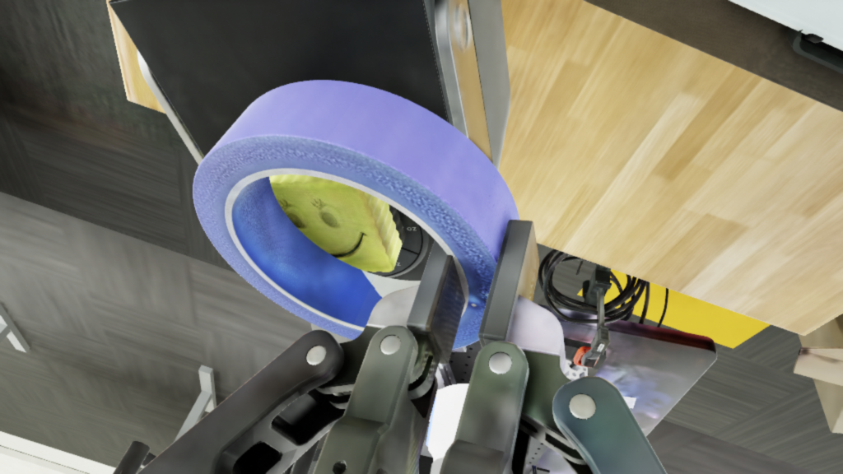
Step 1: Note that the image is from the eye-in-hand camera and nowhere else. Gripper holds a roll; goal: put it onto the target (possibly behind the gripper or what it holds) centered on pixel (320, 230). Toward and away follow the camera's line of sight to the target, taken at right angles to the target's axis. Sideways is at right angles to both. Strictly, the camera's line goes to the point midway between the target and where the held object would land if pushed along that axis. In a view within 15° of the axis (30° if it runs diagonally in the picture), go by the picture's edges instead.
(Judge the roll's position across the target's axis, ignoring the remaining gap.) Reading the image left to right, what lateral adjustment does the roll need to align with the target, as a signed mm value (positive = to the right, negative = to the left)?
-14 mm
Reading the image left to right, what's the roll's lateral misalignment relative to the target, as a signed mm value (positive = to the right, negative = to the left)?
+14 mm
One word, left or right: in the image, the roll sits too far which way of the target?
right
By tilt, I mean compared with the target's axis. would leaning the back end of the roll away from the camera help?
no
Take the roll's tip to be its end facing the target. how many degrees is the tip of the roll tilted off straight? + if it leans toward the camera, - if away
+6°
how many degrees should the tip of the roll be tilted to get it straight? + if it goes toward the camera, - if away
-6°
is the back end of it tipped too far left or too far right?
left
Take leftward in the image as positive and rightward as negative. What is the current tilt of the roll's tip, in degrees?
-3°
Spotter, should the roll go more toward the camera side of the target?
No
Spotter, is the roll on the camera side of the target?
Yes
